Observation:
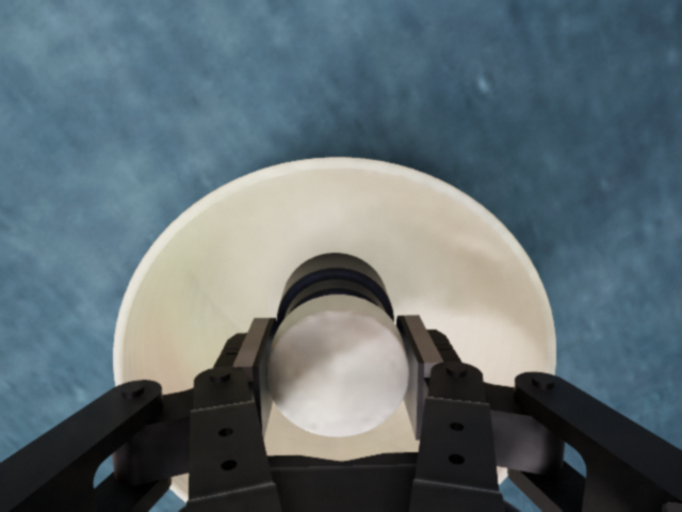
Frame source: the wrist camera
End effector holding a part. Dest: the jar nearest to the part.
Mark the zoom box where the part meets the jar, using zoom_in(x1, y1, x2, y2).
zoom_in(240, 280, 430, 470)
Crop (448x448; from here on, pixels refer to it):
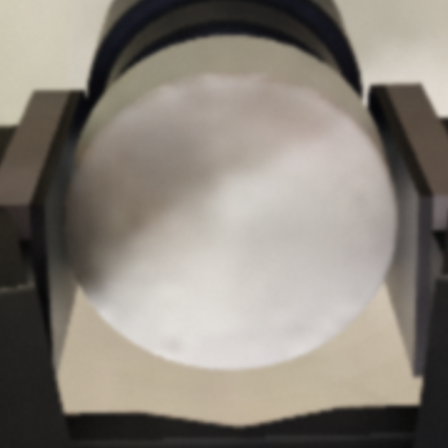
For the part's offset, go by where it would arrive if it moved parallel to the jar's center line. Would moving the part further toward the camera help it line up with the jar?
Yes
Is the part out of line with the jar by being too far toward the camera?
No
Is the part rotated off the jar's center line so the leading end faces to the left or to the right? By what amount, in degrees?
0°
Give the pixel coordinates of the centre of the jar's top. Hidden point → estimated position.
[226, 146]
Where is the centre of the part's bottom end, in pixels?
[230, 178]
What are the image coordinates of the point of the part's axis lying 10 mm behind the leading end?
[231, 218]
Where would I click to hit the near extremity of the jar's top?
[221, 26]
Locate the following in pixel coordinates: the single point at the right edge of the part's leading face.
[385, 170]
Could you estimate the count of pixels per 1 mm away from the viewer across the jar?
6.8
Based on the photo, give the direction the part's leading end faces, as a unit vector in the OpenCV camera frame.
[-0.03, -0.29, 0.96]
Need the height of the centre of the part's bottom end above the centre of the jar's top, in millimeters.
5.6 mm
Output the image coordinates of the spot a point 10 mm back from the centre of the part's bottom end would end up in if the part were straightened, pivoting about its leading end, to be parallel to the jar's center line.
[231, 218]
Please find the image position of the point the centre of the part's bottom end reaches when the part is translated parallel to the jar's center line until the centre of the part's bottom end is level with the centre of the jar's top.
[229, 157]
